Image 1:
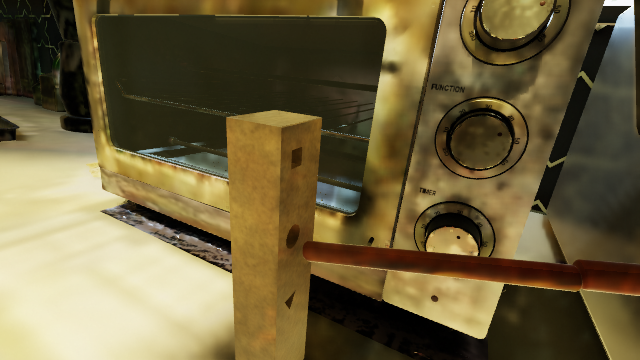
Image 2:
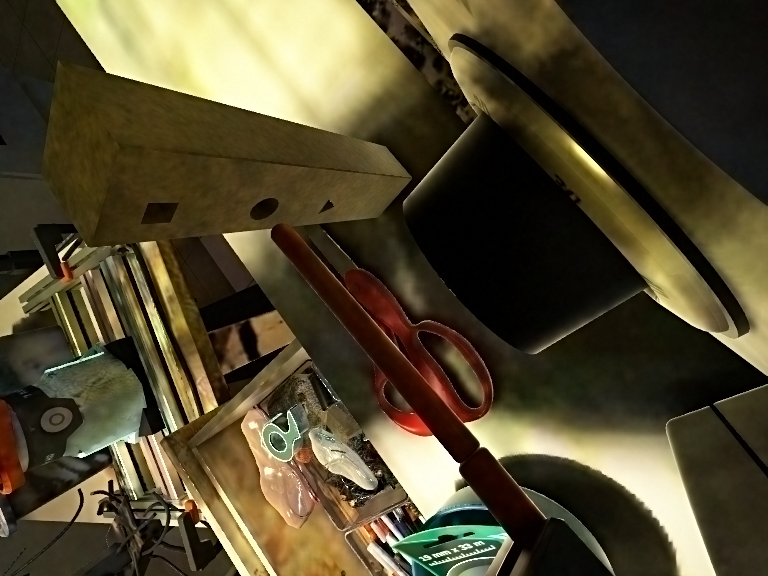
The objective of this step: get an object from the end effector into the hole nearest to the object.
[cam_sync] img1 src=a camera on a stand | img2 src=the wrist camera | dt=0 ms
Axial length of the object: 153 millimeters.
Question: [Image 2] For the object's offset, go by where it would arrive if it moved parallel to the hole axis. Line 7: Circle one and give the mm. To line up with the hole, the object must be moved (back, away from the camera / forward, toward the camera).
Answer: Forward, toward the camera, 4.1 mm

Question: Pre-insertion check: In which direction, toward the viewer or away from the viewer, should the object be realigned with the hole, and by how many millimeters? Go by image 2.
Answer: Toward the viewer, 4.1 mm

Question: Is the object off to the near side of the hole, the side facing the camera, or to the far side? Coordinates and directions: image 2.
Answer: far

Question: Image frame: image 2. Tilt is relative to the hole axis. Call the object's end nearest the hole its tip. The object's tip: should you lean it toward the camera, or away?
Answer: toward

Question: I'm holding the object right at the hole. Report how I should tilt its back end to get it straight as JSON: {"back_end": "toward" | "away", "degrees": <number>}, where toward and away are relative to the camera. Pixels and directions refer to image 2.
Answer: {"back_end": "away", "degrees": 14}
